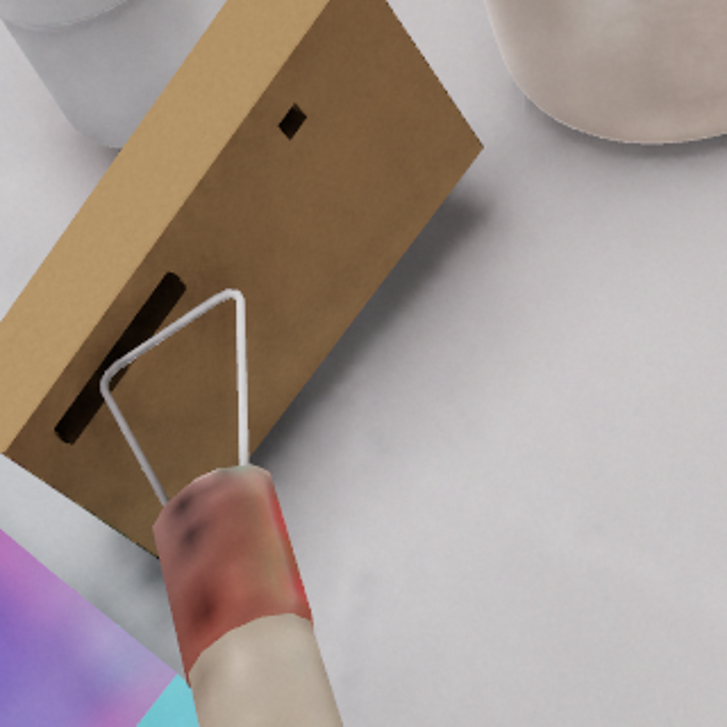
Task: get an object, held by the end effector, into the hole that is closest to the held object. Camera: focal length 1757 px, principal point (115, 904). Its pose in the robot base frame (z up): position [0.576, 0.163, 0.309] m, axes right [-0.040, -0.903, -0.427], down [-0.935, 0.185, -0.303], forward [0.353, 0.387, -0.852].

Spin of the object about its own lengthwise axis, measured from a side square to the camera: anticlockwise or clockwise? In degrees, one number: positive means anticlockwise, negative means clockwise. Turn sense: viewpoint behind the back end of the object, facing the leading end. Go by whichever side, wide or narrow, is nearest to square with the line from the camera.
20
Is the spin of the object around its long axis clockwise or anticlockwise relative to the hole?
clockwise
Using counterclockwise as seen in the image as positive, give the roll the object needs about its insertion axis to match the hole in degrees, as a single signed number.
7
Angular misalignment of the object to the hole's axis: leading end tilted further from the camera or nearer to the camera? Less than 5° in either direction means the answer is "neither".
further
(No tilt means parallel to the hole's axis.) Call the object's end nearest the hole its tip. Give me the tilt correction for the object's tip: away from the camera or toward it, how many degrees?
Toward the camera, 20°
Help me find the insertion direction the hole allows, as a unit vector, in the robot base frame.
[0.78, 0.62, 0.00]
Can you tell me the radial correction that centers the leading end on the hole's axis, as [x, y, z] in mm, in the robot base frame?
[-5.8, 7.3, -2.8]
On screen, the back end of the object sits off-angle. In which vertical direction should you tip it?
Up
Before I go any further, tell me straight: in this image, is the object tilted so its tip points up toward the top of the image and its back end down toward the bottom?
Yes
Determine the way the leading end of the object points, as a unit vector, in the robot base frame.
[0.95, 0.21, -0.24]
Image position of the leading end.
(167, 329)
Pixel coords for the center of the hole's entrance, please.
(119, 359)
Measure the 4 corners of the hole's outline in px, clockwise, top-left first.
(170, 268), (189, 286), (71, 447), (50, 433)
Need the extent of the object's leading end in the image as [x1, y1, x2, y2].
[104, 284, 231, 372]
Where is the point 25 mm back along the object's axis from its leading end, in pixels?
(187, 409)
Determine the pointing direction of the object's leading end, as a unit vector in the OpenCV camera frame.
[-0.13, -0.77, 0.62]
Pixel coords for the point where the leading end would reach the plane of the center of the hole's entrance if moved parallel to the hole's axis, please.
(146, 314)
